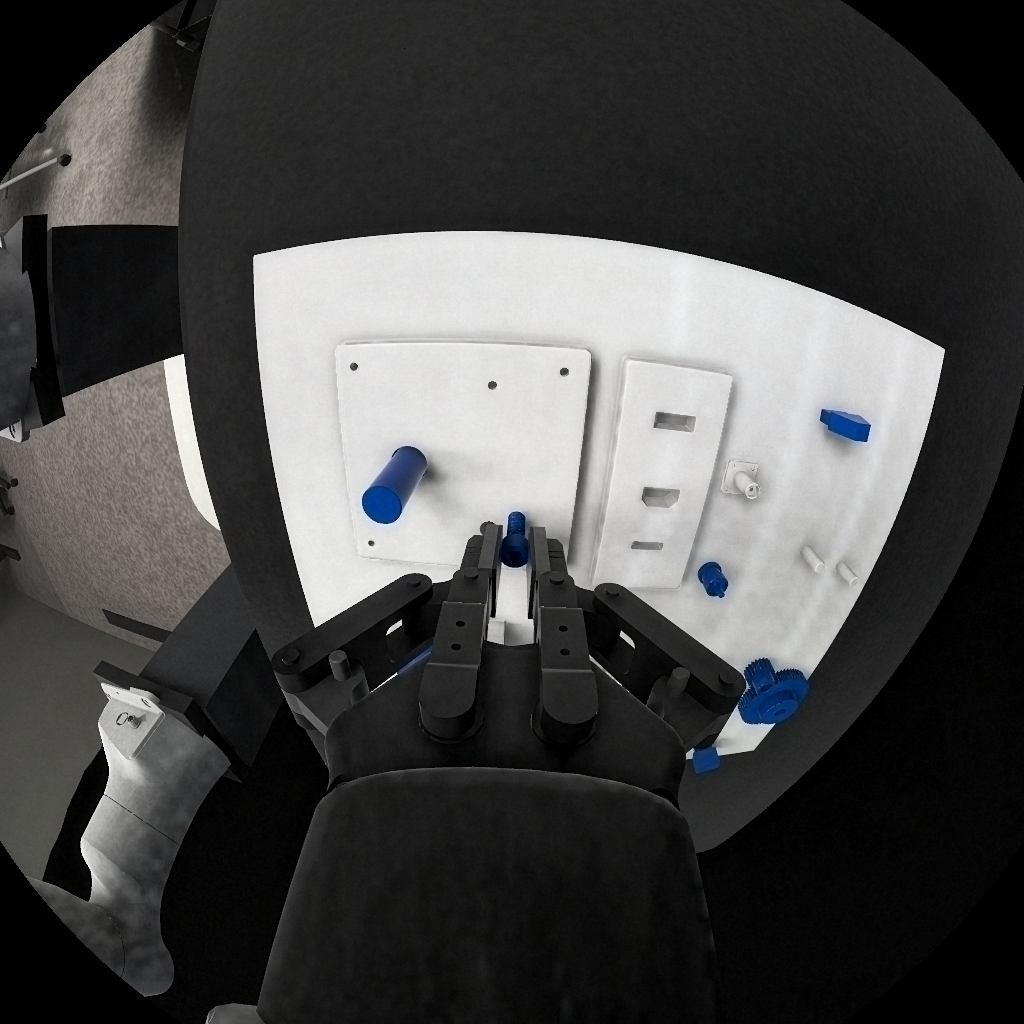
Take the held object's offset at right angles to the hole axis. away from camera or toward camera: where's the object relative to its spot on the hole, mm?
toward camera, 8.7 mm

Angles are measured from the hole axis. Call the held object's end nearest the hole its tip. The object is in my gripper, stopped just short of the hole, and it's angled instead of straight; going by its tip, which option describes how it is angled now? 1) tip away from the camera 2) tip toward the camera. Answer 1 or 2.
2

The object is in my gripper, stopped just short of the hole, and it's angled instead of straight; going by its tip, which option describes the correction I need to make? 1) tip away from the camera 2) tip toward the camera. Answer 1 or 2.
1

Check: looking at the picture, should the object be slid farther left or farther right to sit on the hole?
Farther left

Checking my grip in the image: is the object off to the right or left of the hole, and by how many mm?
Right, 12.4 mm

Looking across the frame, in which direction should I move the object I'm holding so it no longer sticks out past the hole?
To the left.
